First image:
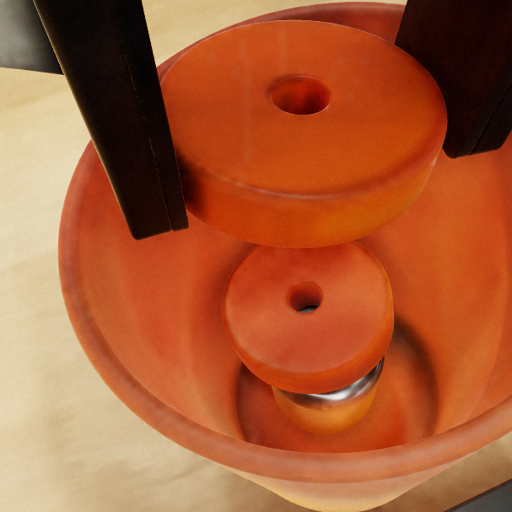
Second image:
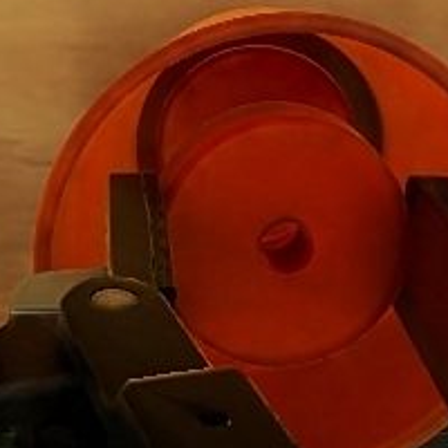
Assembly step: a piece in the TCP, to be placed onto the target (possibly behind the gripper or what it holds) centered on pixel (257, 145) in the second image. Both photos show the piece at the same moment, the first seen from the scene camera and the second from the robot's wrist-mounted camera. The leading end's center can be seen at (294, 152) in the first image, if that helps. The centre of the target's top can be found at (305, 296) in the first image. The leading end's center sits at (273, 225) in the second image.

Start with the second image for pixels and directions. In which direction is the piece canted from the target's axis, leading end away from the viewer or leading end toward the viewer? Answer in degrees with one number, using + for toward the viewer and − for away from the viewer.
-2.9

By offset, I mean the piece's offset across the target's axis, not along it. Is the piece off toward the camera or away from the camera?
away from the camera

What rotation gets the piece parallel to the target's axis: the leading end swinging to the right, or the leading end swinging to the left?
Right

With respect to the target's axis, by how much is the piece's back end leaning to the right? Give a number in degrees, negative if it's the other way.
7.9
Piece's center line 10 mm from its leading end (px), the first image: (296, 90)
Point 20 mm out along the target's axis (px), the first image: (299, 245)
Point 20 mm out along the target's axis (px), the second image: (262, 176)
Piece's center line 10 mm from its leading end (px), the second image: (285, 243)
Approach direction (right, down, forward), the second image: [0.11, -0.25, 0.96]
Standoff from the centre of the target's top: 44 mm
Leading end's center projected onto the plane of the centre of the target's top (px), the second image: (261, 148)
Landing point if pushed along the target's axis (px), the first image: (309, 297)

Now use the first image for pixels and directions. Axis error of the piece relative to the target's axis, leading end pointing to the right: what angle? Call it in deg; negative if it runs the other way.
-5.7
